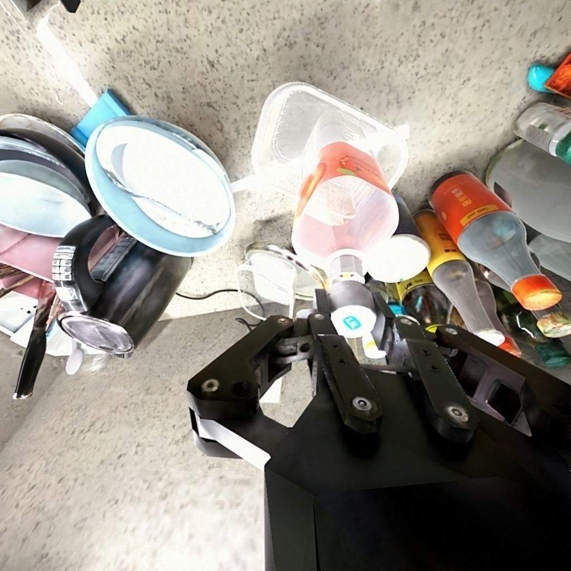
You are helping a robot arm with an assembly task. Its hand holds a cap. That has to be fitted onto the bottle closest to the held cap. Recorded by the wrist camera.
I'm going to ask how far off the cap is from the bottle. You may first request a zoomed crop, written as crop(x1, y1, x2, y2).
crop(290, 250, 390, 350)
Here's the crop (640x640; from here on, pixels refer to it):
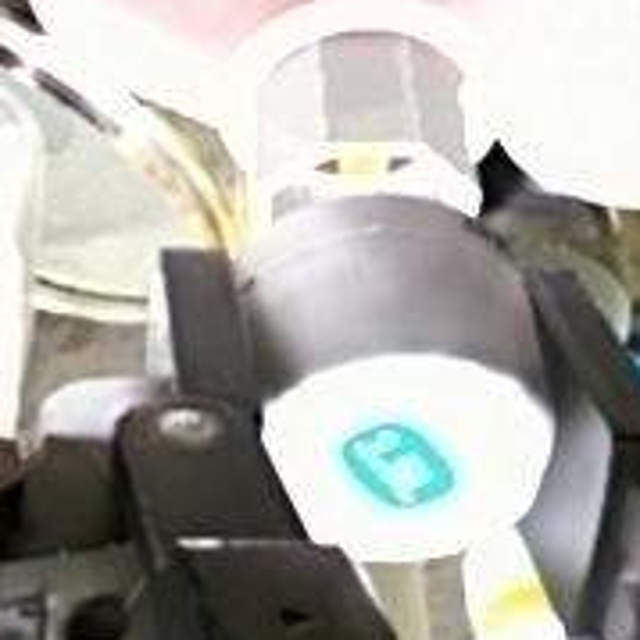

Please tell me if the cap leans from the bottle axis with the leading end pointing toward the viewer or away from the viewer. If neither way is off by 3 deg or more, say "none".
Away

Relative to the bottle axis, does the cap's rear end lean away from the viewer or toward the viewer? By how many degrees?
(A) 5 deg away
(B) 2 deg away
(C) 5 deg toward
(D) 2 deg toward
C

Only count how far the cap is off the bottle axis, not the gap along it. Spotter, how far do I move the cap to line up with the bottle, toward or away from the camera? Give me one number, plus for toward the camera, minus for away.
-2 mm

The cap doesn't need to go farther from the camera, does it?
Yes, it does.

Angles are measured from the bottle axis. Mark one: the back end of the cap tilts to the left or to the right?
right

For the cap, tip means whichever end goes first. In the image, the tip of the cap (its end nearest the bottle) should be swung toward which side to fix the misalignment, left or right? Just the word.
right

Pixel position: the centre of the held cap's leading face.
(369, 306)

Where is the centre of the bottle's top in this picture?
(361, 222)

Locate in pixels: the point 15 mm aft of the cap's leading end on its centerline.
(388, 410)

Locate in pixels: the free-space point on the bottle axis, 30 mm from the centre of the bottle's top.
(384, 439)

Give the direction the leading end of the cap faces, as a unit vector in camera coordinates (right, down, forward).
[0.07, -0.65, 0.76]

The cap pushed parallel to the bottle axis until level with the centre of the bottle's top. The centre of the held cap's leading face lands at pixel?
(359, 211)

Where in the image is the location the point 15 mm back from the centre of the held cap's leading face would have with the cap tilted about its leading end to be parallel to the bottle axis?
(381, 420)
